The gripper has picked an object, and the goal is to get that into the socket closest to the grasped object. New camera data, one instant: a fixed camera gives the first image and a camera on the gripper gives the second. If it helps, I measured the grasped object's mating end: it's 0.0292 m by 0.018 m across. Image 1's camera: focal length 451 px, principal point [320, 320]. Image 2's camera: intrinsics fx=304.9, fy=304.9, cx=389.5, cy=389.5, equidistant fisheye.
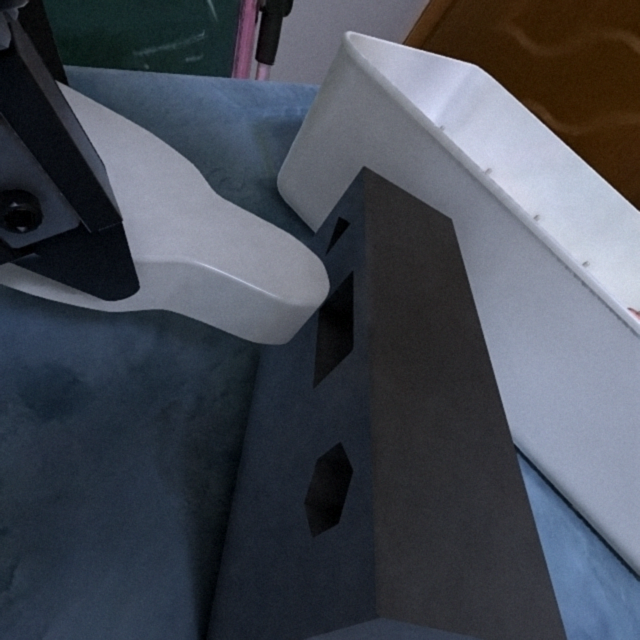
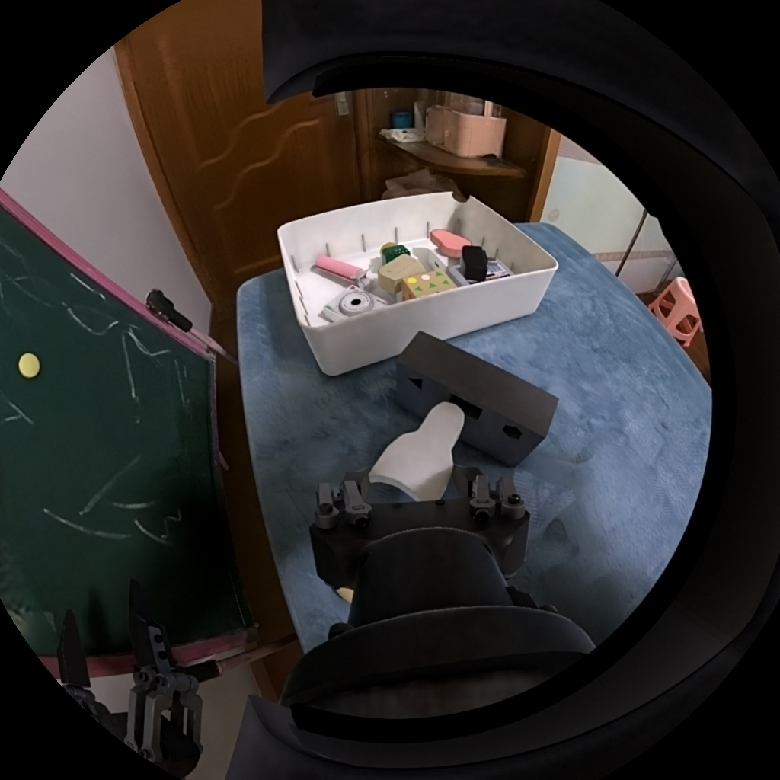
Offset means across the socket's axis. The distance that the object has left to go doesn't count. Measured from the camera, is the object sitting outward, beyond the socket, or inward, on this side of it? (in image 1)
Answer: Outward

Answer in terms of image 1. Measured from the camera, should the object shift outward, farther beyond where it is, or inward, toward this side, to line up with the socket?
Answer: Inward

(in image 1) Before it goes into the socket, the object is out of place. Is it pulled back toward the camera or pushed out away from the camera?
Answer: Pushed out

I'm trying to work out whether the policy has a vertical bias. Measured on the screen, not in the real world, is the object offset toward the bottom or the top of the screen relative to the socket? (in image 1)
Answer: Top

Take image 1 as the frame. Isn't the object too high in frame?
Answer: Yes

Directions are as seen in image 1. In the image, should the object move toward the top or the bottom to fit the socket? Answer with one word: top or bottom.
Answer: bottom
